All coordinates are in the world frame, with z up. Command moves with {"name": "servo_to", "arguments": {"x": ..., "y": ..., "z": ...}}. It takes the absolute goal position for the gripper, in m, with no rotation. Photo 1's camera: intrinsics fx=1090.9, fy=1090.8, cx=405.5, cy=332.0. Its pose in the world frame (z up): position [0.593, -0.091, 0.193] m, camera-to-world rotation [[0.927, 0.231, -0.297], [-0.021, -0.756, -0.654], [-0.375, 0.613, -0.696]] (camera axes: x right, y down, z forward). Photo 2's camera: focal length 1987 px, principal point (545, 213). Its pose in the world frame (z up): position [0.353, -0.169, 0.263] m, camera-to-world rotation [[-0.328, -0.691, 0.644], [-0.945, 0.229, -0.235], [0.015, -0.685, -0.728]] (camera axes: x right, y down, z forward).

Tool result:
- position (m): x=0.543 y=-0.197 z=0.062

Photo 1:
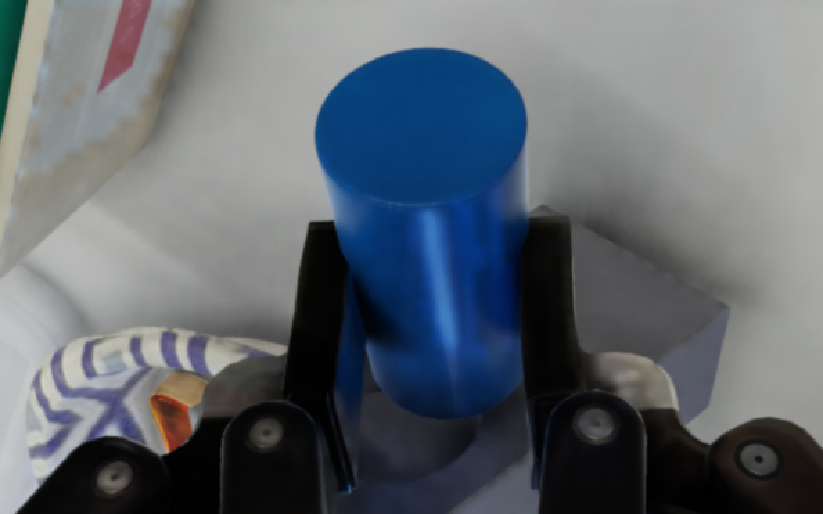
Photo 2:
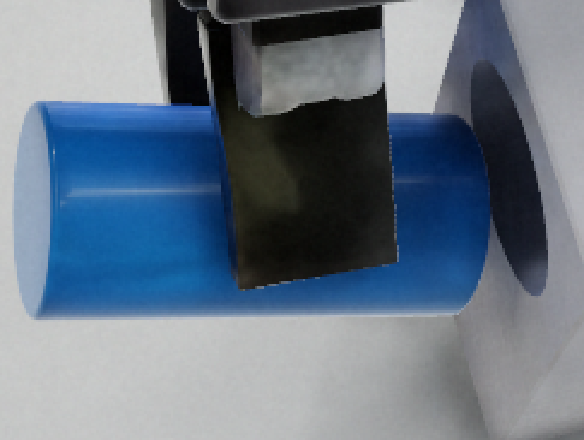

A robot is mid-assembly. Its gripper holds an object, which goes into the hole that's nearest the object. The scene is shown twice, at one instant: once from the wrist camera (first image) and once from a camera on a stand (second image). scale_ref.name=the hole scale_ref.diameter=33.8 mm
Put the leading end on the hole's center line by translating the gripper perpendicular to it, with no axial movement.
{"name": "servo_to", "arguments": {"x": 0.536, "y": -0.197, "z": 0.075}}

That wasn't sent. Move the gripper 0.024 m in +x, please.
{"name": "servo_to", "arguments": {"x": 0.567, "y": -0.197, "z": 0.062}}
